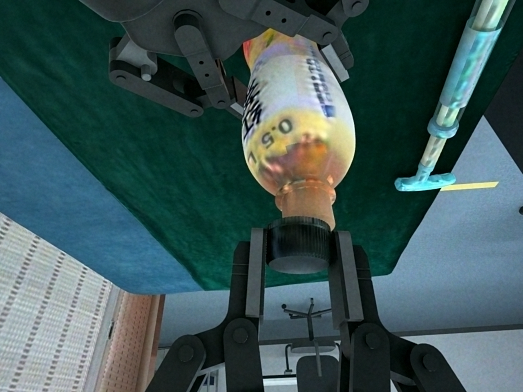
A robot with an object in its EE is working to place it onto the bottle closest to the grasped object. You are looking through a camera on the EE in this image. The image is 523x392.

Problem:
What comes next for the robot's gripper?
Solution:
Swing the object's tail end 4° to the right and 4° nearer to the camera, pivoting on its leading end. Move the object 5 mm to the right and 4 mm further from the camera. Then guide it straight on.
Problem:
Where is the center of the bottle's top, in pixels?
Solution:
(309, 227)
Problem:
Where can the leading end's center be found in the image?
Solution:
(297, 230)
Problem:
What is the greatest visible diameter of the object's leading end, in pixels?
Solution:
65 px
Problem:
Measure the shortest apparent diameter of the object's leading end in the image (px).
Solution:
26 px
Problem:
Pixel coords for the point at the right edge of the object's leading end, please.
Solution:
(330, 228)
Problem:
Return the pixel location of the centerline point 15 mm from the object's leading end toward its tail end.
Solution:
(298, 261)
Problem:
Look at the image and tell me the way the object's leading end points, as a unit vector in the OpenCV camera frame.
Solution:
[0.04, -0.87, 0.50]
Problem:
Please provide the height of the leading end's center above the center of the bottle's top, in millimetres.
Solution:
3 mm
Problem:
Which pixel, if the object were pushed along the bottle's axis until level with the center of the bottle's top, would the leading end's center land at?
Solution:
(297, 225)
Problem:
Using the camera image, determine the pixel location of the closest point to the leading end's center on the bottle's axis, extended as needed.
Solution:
(309, 232)
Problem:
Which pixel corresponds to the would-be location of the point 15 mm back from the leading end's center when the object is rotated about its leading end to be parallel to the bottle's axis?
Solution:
(301, 260)
